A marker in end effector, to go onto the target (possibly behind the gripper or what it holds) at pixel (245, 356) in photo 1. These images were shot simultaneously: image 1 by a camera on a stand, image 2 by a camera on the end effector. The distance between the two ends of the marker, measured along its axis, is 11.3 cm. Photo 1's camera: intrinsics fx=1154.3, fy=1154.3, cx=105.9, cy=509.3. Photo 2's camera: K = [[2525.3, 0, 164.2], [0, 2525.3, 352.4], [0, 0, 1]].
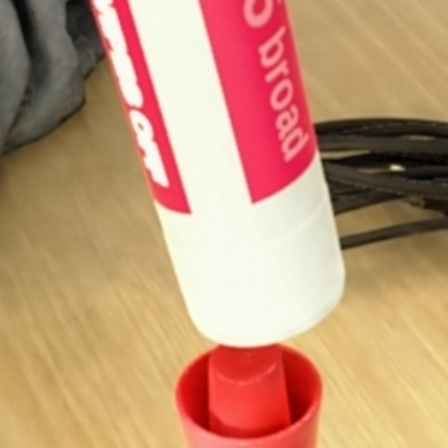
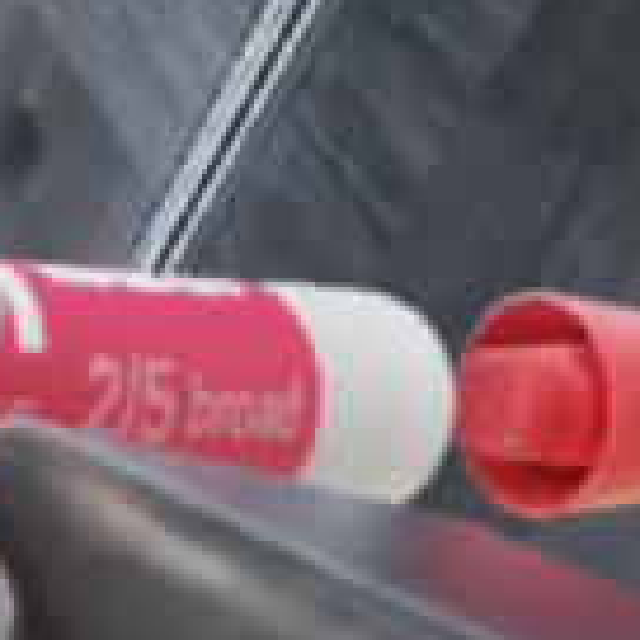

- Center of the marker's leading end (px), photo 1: x=267, y=298
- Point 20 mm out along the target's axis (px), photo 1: x=235, y=223
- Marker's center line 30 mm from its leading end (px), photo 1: x=202, y=54
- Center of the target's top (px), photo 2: x=484, y=403
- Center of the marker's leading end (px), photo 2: x=366, y=403
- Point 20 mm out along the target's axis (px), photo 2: x=300, y=396
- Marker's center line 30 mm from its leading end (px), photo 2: x=117, y=392
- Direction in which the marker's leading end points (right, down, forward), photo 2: [0.66, 0.04, 0.75]
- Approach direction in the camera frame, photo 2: [0.79, 0.04, 0.61]
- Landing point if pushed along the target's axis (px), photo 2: x=456, y=406
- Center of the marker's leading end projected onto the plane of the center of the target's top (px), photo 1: x=271, y=362
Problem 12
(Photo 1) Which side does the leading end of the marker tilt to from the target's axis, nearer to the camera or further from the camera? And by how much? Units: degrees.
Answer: Nearer, 5°
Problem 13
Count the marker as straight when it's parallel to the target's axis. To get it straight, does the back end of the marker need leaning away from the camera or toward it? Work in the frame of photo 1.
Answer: Toward the camera
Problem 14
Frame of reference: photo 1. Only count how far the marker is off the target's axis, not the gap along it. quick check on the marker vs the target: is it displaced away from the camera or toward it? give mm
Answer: toward the camera, 1.4 mm
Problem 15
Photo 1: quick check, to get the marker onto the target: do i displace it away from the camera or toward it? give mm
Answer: away from the camera, 1.4 mm
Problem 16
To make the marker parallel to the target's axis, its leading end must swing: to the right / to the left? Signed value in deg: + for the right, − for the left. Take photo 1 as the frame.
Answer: -10
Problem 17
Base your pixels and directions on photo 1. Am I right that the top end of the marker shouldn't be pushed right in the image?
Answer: No
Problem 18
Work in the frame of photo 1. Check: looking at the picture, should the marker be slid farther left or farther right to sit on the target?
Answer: Farther left
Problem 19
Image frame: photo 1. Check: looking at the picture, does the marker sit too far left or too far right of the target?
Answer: Too far right
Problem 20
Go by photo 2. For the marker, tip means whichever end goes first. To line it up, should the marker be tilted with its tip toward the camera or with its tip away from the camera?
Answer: Tilt it 11° with its tip toward the camera.
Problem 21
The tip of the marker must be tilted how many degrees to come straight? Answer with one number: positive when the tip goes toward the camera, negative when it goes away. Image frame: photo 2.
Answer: +11°
